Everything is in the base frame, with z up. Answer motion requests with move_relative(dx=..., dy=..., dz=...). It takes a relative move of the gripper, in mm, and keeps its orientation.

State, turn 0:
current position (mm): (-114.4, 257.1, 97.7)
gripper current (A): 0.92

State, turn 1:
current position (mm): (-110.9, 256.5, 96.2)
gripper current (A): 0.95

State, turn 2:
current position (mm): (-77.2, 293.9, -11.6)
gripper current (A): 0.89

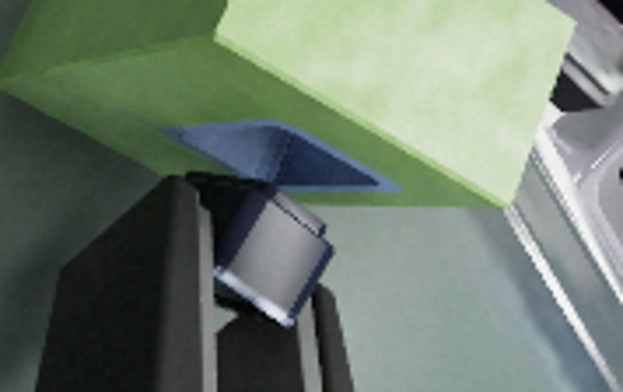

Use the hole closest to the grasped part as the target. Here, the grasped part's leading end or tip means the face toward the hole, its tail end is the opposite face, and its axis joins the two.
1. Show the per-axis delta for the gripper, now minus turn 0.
(37.2, 36.8, -109.3)
